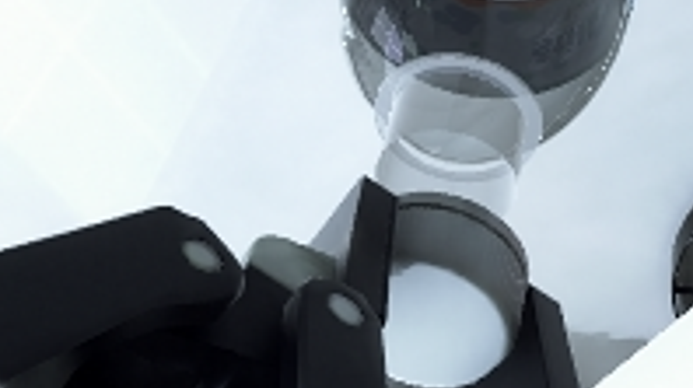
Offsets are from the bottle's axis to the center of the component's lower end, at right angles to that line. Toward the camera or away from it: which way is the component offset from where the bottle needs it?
Away

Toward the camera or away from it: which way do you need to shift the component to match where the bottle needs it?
Toward

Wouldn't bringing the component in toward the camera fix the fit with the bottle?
Yes

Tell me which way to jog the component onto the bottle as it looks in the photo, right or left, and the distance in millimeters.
Left, 1.5 millimeters

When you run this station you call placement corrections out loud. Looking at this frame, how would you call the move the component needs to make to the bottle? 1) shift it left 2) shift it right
1

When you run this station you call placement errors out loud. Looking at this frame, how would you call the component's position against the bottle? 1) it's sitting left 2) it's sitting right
2

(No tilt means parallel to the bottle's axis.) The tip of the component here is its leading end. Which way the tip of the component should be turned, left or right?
It should be turned to the left.

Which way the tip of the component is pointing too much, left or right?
It points too much to the right.

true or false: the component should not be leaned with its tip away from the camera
true
